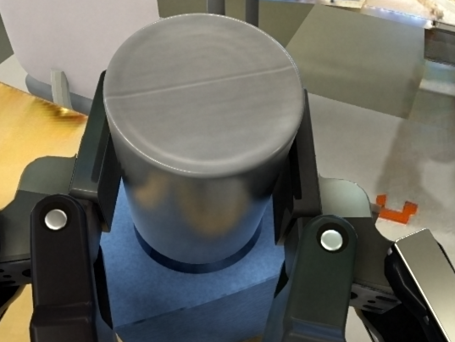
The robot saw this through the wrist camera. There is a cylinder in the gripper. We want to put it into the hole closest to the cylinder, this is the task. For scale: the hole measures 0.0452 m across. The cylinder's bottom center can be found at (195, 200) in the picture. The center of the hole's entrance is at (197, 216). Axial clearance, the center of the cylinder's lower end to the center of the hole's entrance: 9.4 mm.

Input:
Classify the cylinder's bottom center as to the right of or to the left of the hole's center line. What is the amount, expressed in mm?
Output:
0 mm
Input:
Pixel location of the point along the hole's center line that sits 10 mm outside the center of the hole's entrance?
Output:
(194, 199)
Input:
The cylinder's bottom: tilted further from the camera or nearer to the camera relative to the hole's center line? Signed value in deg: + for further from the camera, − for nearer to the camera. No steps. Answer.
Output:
14
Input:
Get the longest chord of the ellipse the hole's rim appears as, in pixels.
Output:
129
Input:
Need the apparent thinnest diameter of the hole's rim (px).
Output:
106
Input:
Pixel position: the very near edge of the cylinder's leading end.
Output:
(203, 264)
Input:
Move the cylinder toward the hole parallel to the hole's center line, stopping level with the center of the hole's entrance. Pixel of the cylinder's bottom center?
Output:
(197, 216)
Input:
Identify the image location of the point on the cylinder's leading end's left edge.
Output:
(128, 205)
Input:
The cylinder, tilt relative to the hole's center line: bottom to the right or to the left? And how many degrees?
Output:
5° left
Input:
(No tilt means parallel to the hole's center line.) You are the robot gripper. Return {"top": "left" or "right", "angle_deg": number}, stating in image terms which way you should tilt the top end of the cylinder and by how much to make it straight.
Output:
{"top": "left", "angle_deg": 5}
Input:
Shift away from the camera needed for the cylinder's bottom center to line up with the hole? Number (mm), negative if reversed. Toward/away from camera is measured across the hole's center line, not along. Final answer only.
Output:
0
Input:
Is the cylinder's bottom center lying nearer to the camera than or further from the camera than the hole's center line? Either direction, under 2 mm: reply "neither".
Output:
neither
